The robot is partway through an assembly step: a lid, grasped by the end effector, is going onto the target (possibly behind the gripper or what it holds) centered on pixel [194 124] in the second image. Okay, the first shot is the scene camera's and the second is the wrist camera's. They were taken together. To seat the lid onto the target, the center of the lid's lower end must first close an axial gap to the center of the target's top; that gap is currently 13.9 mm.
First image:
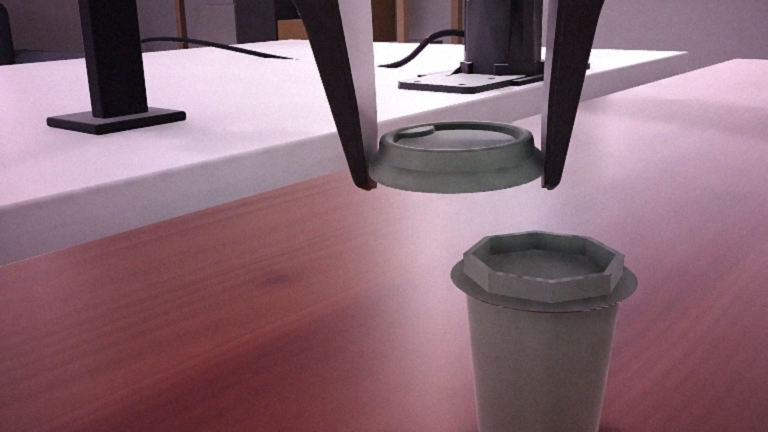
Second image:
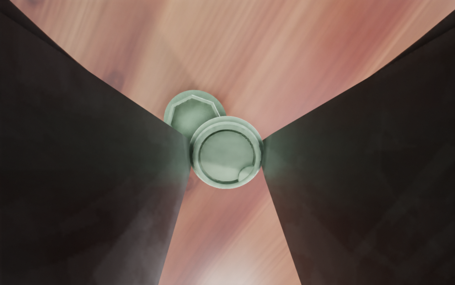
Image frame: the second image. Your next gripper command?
Shift the lid 17 mm to the left and 11 mm toward the top of the picture. Then slide it straight on.
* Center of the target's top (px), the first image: [542, 254]
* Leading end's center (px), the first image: [456, 169]
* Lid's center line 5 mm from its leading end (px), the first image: [455, 145]
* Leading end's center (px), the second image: [226, 153]
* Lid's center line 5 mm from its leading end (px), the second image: [226, 156]
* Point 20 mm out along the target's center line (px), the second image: [186, 133]
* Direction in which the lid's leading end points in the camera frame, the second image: [-0.03, -0.26, 0.97]
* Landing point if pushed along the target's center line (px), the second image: [226, 144]
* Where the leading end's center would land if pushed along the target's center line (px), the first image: [456, 234]
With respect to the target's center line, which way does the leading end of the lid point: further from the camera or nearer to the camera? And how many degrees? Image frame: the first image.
Further, 1 degree
